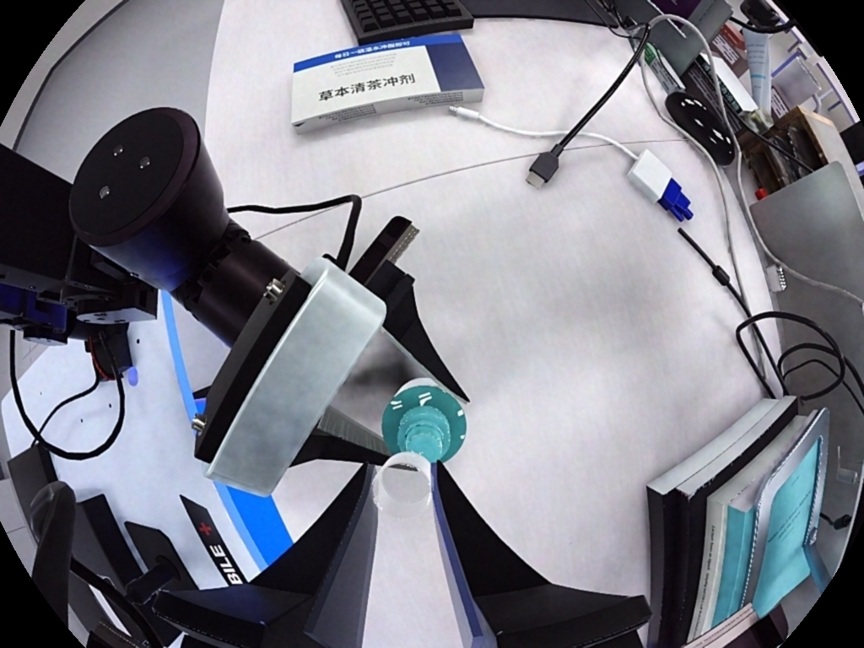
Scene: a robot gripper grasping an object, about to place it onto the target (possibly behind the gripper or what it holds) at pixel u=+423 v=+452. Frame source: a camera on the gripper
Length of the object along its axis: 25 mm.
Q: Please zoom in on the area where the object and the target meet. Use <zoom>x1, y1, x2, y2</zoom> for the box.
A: <zoom>350, 380, 500, 530</zoom>
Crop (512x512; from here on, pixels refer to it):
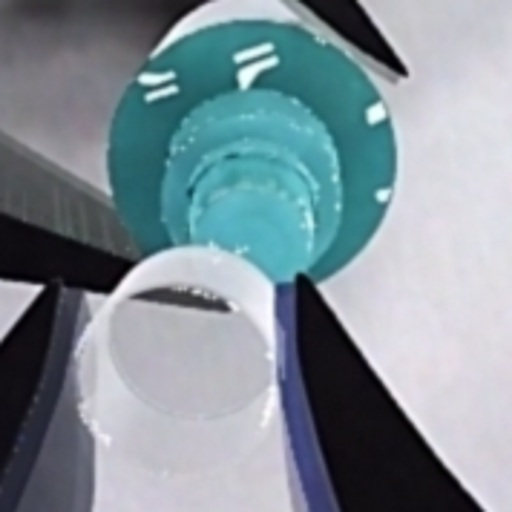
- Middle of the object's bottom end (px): (197, 333)
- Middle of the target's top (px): (251, 248)
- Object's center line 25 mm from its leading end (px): (175, 382)
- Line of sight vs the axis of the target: 17°
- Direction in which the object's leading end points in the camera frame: [0.01, 0.28, 0.96]
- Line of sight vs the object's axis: 12°
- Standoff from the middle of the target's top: 7.4 mm
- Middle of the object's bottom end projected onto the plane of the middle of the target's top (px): (200, 311)

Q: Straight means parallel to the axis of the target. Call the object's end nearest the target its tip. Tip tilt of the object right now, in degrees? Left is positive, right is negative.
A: -2°

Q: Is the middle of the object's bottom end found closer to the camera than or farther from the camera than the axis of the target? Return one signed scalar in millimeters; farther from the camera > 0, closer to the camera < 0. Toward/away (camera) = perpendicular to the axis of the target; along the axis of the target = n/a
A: 8.7

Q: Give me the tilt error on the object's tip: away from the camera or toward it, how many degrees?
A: Away from the camera, 11°

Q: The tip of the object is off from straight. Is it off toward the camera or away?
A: away
